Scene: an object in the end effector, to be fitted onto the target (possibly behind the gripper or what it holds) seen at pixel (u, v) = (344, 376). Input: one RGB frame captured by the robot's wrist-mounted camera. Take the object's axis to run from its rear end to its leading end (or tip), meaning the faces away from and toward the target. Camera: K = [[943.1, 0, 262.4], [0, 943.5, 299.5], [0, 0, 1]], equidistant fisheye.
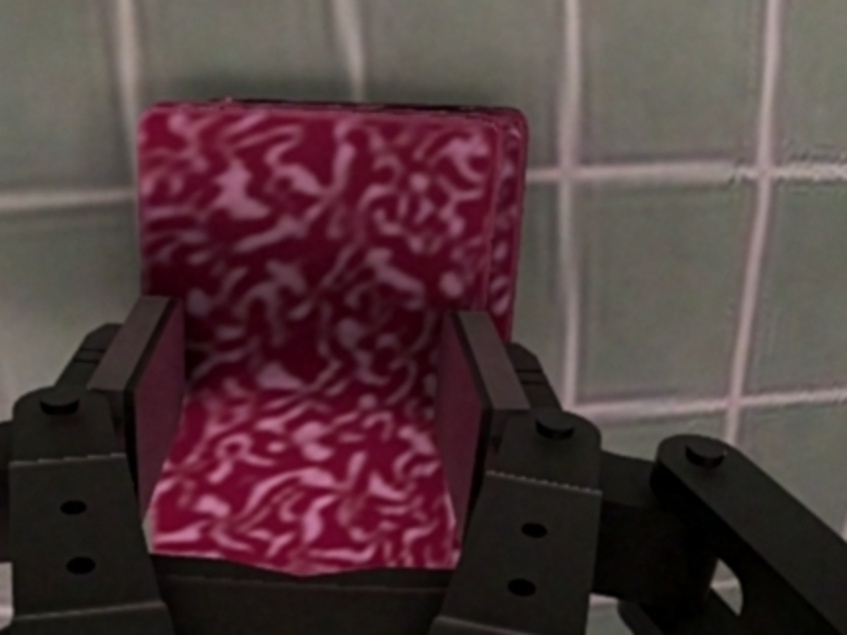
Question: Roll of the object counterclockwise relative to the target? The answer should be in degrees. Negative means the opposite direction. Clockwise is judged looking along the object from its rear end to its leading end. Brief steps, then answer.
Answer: Across its leading end, its midline runs from [147, 353] to [476, 369]
Matched to the target, that would run from [147, 356] to [477, 366]
So it's rolled about 1° clockwise
Answer: -1

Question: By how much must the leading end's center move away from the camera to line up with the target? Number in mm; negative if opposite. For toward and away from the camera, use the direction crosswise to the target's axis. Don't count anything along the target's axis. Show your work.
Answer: Leading end at [311, 362], target at [344, 376]
Gap along the axis ≈ 1.2 mm
Pushed straight on, it lands at [312, 359]
Its miss has a component of 17.6 px towards the camera
Scale that way ≈ 5.21 px/mm
Offset = 17.6 / 5.21 = 3.4 mm
Answer: 3.4

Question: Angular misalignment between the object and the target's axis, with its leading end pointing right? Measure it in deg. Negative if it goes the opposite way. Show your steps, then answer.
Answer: Leading end at [311, 362]
10 mm back along its center line: [310, 389]
If it were straight, that would be at [311, 388]
The difference has a component of 0.8 px left
At about 6.19 px/mm, that's 0.8 / 6.19 = 0.1 mm
Its rear end leans asin(0.1 / 10) = 1° that way, so its leading end points right
Answer: 1

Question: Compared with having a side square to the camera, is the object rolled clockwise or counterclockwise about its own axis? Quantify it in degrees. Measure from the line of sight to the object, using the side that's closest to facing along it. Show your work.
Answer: Across its leading end, its midline runs from [147, 353] to [476, 369]
Square to the camera, that would run from [147, 355] to [476, 367]
So it's rolled about 1° clockwise
Answer: 1° clockwise

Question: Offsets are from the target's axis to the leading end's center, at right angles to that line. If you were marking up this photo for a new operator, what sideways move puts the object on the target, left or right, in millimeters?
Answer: Right, 5.5 mm

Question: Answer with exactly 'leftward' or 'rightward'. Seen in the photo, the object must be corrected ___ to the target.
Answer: rightward

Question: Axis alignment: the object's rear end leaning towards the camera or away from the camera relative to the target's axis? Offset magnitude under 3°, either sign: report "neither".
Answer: neither

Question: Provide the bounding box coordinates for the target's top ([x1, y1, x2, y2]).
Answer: [172, 119, 530, 578]
